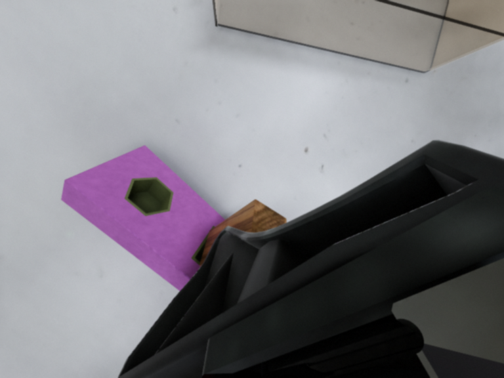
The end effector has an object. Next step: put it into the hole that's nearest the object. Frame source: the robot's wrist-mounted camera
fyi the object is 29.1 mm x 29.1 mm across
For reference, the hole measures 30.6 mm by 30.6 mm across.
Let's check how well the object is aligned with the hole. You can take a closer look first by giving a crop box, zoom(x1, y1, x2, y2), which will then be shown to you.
zoom(150, 210, 300, 360)
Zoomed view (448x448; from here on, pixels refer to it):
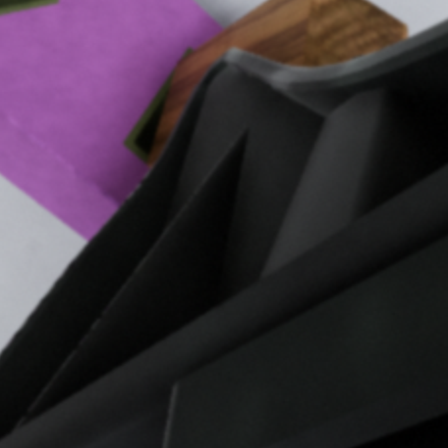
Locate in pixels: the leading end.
x=209, y=130
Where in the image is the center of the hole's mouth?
x=206, y=131
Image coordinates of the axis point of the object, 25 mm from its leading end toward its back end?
x=264, y=102
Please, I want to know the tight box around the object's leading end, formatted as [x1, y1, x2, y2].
[145, 60, 260, 203]
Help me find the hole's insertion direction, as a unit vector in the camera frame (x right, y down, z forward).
[-0.66, 0.49, 0.56]
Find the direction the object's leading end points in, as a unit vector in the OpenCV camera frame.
[-0.64, 0.48, 0.60]
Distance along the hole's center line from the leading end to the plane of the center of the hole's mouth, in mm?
1.4 mm
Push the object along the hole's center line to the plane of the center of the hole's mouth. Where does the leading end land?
x=206, y=131
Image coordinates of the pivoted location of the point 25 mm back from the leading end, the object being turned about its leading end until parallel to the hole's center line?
x=267, y=100
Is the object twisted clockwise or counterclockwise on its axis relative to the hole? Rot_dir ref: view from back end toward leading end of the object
counterclockwise
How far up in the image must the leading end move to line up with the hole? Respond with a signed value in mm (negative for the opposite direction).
+0.1
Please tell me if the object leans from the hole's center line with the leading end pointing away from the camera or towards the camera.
away
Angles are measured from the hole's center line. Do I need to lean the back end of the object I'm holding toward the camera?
No.
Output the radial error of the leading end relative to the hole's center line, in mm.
0.1
